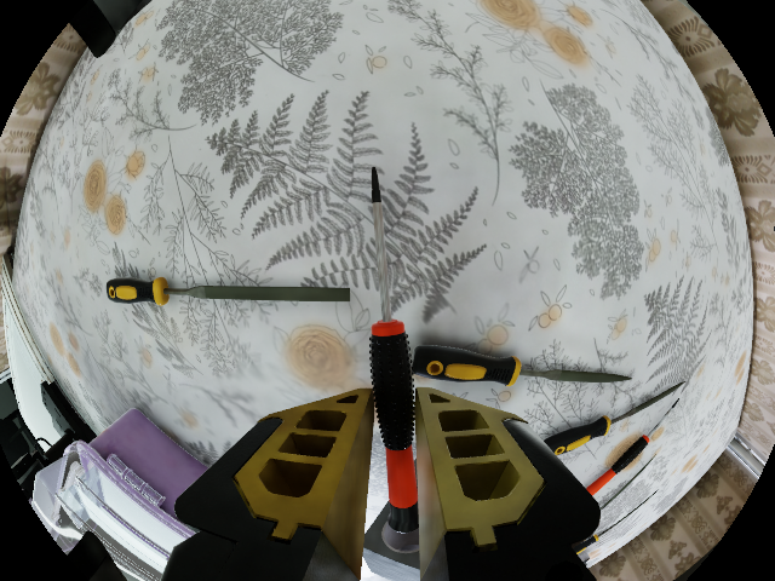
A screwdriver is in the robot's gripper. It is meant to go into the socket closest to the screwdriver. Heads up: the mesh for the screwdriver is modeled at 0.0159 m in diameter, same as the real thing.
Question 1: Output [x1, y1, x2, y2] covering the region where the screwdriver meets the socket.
[340, 410, 500, 570]
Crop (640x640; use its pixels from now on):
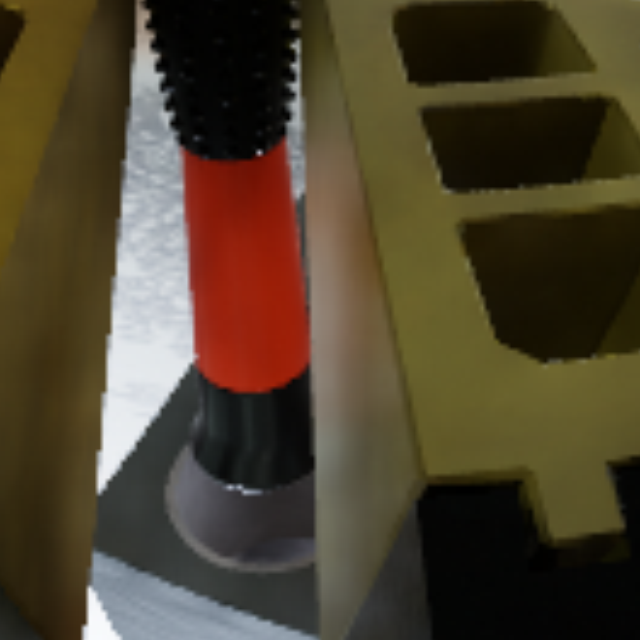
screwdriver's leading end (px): x=261, y=445
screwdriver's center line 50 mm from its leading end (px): x=230, y=115
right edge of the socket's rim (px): x=361, y=472
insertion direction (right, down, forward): [0.11, 0.96, 0.25]
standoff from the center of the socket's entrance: 8 mm
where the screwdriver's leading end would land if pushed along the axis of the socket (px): x=266, y=475
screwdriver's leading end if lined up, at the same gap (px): x=264, y=459

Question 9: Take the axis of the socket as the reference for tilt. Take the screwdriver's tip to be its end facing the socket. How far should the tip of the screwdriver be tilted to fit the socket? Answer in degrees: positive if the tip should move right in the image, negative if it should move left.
+2°

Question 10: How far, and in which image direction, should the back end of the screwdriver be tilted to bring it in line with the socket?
2° to the left

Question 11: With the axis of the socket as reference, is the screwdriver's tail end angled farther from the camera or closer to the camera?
farther

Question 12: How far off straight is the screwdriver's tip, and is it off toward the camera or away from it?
9°, toward the camera
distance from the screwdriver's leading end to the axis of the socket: 2 mm
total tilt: 9 degrees
